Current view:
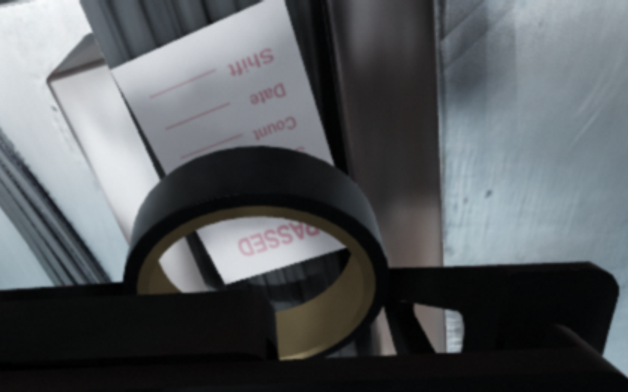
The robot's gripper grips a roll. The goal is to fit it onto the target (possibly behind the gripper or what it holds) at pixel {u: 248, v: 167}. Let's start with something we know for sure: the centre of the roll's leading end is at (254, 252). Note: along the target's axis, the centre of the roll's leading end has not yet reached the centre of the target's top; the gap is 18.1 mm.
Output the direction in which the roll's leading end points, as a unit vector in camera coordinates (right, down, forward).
[-0.01, -0.75, 0.66]

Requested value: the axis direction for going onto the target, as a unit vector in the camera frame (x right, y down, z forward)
[0.01, -0.64, 0.77]

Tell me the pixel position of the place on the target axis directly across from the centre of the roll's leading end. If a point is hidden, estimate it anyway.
(247, 192)

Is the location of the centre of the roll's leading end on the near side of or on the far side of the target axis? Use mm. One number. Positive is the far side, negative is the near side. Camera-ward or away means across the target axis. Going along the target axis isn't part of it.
23

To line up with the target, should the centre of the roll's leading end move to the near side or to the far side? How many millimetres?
near side, 23 mm

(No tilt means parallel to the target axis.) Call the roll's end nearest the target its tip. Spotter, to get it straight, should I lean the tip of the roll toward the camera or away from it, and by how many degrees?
Away from the camera, 8.9°

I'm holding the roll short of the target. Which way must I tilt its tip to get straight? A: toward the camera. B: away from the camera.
B
